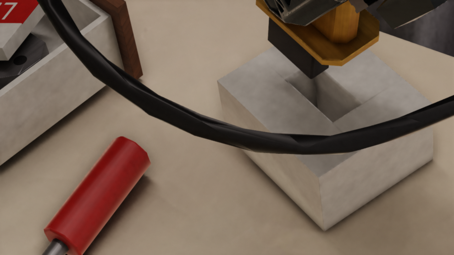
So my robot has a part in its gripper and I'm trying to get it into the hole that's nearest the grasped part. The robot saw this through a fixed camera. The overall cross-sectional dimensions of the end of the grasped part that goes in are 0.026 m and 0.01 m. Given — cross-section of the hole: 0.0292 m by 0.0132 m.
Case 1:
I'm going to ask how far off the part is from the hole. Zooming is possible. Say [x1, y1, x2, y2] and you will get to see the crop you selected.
[210, 0, 380, 170]
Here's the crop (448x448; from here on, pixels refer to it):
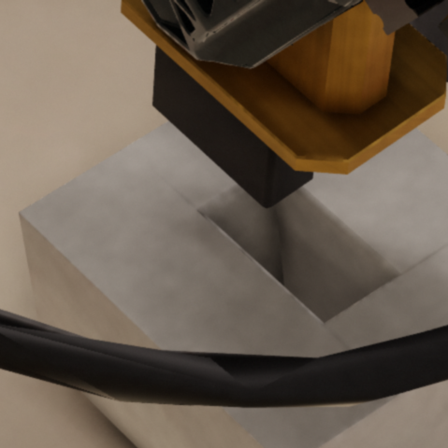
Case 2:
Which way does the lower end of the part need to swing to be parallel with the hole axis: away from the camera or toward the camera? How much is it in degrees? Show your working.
Lower end at [231, 142]
10 mm back along its center line: [235, 99]
If it were straight, that would be at [226, 94]
The difference has a component of 5.0 px toward the camera
At about 4.99 px/mm, that's 5.0 / 4.99 = 1.0 mm
Its rear end leans asin(1.0 / 10) = 6° that way, so its lower end points away from the camera
Answer: 6 degrees toward
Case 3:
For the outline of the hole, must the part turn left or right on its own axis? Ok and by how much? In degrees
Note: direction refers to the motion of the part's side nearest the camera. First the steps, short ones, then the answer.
Across its lower end, its midline runs from [173, 88] to [291, 197]
Matched to the hole, that would run from [177, 85] to [287, 200]
So it's rolled about 4° right
Answer: 4 degrees left
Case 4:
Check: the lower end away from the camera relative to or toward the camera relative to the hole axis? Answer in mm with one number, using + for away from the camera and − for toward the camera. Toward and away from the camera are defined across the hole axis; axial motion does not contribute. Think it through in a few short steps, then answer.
Lower end at [231, 142], hole at [297, 241]
Gap along the axis ≈ 18.7 mm
Pushed straight in, it lands at [241, 227]
Its miss has a component of 19.5 px away from the camera
Scale that way ≈ 4.97 px/mm
Offset = 19.5 / 4.97 = 3.9 mm
Answer: 3.9
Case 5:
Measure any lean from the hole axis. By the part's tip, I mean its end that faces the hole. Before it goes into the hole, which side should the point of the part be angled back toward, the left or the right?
It should be angled back toward the right.
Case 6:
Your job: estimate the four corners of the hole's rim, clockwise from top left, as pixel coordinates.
[198, 208], [272, 163], [398, 274], [323, 322]
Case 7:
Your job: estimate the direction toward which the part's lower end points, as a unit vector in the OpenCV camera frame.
[-0.01, 0.58, 0.82]
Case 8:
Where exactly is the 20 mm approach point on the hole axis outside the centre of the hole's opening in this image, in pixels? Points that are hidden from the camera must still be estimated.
[288, 149]
